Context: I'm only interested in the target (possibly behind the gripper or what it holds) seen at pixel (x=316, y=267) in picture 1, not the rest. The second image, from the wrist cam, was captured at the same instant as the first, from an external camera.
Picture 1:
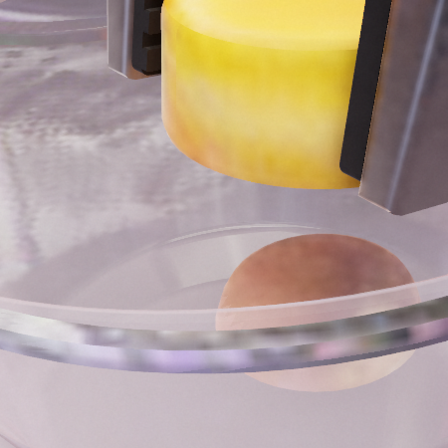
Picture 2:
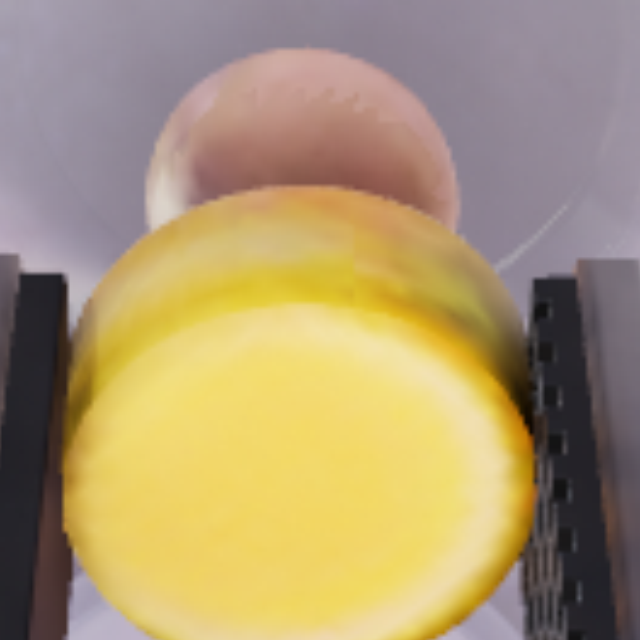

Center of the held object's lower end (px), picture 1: (313, 122)
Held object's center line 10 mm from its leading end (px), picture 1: (318, 32)
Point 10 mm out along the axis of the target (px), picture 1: (316, 195)
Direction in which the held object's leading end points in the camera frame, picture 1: [0.09, 0.80, 0.59]
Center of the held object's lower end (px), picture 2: (300, 374)
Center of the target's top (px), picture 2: (305, 247)
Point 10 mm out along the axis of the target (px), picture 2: (302, 312)
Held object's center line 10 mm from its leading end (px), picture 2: (298, 460)
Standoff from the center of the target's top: 19 mm
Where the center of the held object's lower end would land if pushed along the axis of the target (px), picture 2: (305, 243)
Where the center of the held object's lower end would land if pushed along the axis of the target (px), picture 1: (314, 268)
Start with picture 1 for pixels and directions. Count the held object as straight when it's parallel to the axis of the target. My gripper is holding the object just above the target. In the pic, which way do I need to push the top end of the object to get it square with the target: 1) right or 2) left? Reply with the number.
2
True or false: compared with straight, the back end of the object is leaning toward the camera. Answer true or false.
false
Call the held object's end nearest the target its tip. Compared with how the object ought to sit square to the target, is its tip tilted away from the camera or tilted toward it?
Toward it
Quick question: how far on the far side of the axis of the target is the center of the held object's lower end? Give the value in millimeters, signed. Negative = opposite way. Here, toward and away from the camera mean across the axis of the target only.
0
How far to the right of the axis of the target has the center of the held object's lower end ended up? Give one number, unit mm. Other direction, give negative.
0
